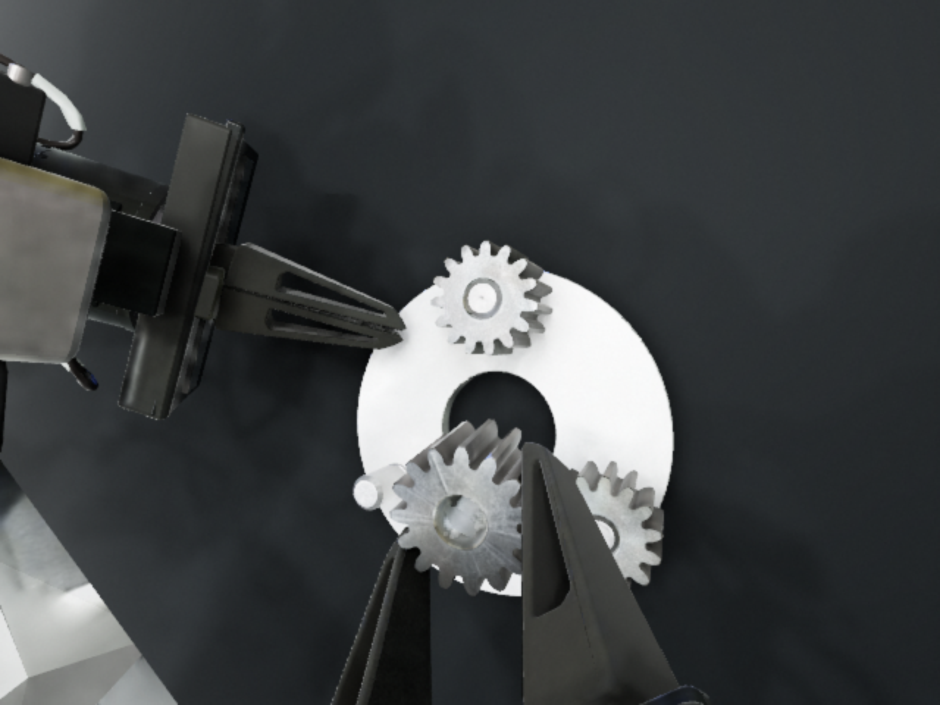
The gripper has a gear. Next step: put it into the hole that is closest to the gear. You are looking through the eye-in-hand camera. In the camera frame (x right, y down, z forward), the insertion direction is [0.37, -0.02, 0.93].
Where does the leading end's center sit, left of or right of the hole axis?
right
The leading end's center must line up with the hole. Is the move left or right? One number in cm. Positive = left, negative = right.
1.46
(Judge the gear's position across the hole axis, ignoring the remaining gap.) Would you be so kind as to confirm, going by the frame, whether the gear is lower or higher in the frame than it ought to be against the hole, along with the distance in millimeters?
Lower, 7.6 mm
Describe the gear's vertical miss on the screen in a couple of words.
Too far down
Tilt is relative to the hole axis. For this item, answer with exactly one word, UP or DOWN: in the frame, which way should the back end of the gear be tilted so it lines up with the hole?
UP
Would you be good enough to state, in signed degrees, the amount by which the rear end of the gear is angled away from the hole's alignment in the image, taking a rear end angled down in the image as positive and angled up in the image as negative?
+8°
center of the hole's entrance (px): (496, 431)
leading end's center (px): (489, 484)
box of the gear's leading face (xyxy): [428, 419, 555, 547]
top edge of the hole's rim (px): (496, 370)
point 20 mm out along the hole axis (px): (479, 439)
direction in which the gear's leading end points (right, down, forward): [0.34, -0.15, 0.93]
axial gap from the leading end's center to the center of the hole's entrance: 5.02 cm
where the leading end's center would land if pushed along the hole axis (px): (530, 452)
